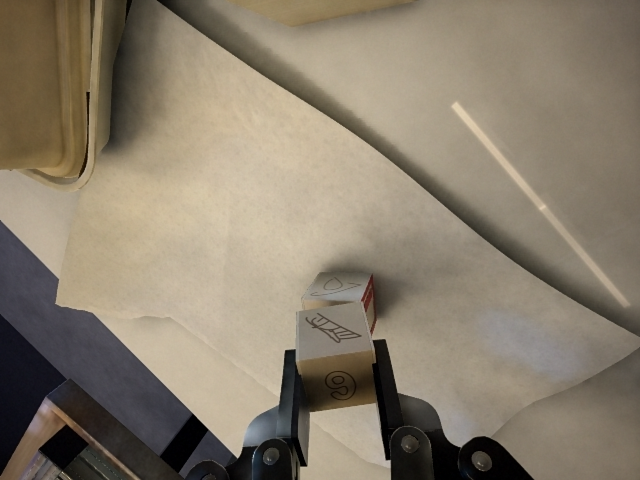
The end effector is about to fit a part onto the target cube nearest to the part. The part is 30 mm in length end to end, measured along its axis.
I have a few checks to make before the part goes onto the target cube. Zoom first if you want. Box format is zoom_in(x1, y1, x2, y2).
zoom_in(240, 240, 420, 420)
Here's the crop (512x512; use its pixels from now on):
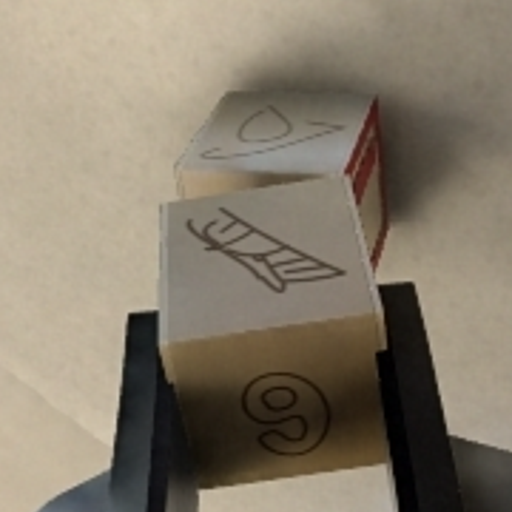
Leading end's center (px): (266, 259)
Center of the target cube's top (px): (266, 246)
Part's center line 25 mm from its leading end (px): (281, 380)
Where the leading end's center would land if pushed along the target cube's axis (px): (279, 231)
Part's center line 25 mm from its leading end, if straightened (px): (217, 364)
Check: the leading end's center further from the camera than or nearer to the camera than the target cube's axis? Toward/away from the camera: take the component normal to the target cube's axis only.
Nearer
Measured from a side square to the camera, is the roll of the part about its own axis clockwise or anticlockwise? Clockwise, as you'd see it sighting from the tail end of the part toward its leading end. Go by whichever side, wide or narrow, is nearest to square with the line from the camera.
Anticlockwise
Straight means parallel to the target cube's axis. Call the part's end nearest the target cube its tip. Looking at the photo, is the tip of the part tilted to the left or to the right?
To the left.
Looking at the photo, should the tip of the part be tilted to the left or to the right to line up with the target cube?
To the right.
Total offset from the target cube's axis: 4.2 mm
